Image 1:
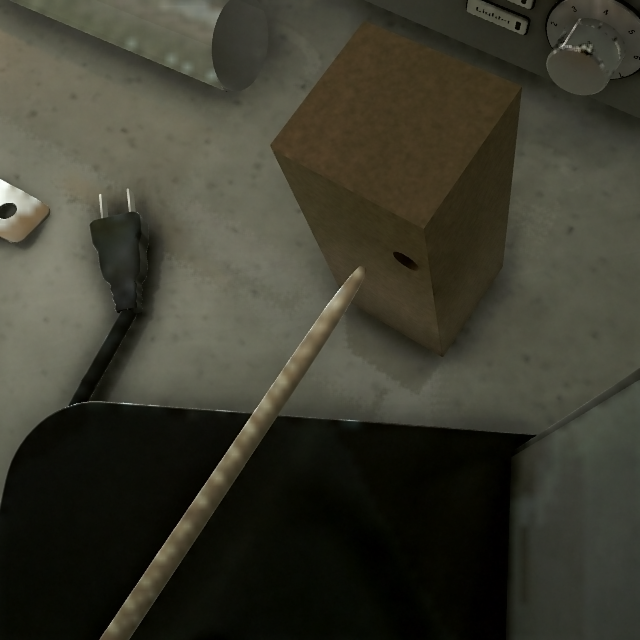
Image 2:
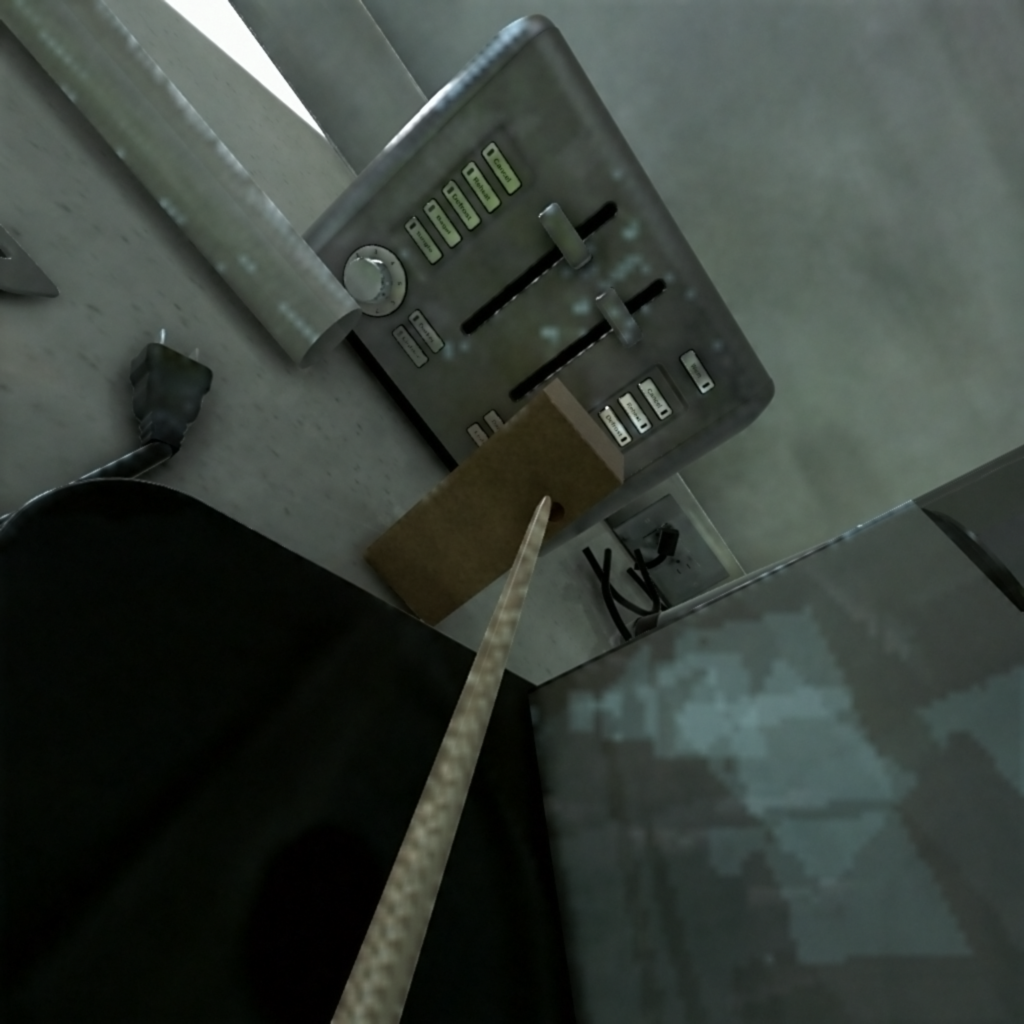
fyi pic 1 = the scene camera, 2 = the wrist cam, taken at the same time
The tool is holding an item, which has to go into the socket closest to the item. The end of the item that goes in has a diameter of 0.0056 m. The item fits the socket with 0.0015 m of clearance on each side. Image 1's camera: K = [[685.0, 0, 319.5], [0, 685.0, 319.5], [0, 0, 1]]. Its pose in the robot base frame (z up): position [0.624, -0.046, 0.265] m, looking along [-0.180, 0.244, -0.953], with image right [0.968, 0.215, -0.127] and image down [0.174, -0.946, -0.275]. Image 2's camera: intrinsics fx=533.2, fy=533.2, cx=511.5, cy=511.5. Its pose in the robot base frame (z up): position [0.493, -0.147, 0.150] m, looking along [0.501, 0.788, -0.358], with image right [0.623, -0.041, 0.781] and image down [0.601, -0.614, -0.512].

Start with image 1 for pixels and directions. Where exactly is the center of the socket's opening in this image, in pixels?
(405, 261)
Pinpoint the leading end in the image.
(364, 267)
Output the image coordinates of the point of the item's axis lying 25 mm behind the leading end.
(313, 342)
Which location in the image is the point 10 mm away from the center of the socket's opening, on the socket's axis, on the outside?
(385, 290)
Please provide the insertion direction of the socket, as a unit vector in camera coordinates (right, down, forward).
[0.57, -0.81, 0.16]
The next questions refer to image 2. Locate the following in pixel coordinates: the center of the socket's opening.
(553, 511)
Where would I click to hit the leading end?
(547, 498)
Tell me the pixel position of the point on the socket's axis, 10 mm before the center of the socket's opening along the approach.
(550, 520)
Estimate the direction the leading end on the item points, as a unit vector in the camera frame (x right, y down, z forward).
[0.17, -0.35, 0.92]
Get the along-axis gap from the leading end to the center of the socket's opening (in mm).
9
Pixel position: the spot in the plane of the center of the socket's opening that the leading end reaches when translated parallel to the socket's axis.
(550, 491)
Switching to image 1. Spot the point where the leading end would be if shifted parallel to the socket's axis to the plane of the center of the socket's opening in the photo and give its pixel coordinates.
(381, 242)
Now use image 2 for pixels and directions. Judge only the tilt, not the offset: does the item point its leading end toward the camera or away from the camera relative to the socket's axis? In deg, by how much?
0°
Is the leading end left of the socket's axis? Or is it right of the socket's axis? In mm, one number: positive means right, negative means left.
-4
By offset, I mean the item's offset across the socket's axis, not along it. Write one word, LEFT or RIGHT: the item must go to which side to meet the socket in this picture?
RIGHT
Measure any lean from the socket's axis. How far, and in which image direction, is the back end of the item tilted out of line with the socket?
2° to the right
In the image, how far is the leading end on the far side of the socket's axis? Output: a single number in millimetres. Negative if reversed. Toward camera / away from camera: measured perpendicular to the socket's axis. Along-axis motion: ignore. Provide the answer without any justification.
-7
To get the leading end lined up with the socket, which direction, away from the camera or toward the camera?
away
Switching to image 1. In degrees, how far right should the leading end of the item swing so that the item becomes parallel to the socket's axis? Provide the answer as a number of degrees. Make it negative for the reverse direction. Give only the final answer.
1
